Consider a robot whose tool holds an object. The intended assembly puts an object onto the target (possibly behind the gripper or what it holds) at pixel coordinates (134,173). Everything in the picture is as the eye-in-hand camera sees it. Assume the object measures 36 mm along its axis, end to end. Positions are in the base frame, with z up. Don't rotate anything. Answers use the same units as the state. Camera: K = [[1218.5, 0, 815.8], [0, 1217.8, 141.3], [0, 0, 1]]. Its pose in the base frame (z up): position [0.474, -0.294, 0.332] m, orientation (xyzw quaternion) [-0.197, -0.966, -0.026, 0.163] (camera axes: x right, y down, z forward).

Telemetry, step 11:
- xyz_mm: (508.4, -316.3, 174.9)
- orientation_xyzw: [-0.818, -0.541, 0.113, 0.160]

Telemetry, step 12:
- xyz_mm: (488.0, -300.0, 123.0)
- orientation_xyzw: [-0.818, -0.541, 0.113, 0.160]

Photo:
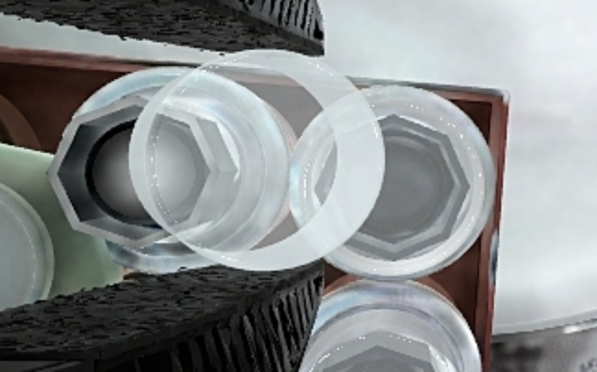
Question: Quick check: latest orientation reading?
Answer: [-0.818, -0.541, 0.113, 0.160]
